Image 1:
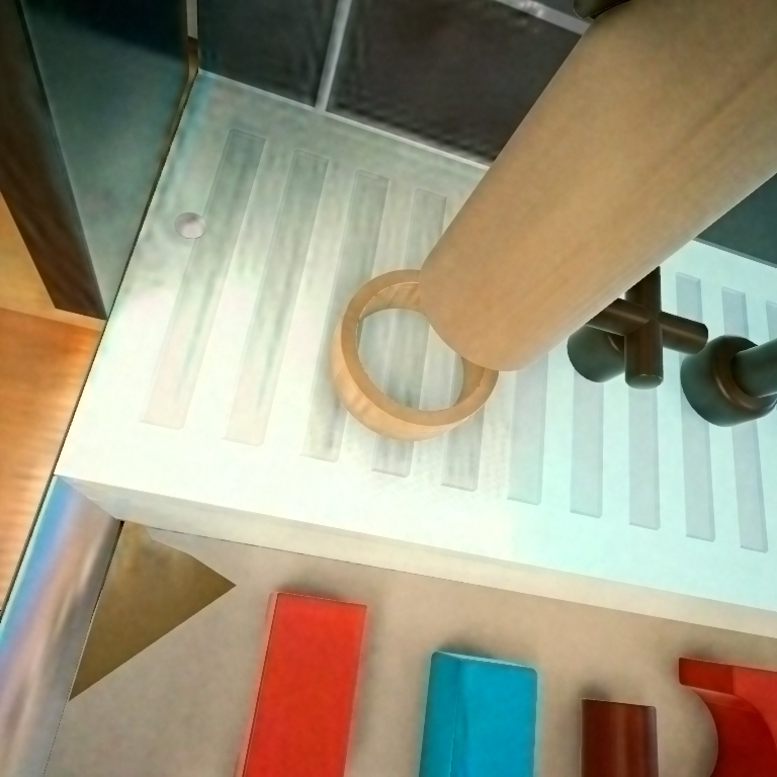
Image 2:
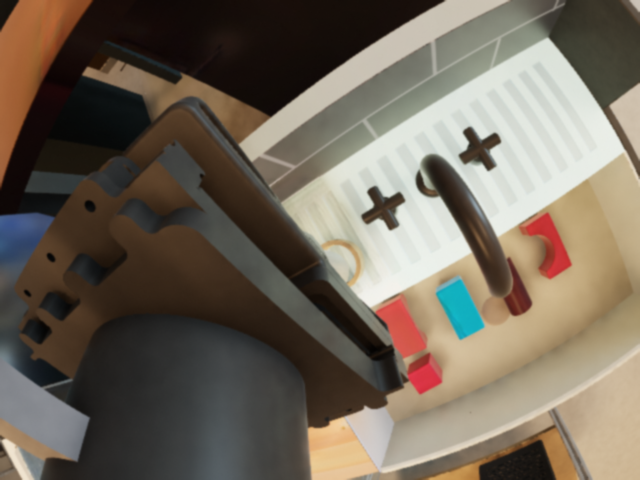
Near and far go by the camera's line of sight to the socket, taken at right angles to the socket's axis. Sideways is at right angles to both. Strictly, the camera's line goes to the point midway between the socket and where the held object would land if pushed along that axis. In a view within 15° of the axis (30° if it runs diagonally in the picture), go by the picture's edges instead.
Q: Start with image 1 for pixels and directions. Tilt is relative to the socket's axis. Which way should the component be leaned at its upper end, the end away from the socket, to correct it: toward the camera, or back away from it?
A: Toward the camera
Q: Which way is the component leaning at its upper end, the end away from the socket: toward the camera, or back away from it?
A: Back away from it
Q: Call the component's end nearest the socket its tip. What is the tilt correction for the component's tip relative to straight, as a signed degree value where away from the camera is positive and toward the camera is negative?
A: +9.4°
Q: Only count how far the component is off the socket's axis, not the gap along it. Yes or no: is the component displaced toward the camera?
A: Yes
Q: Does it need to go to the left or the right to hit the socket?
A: left
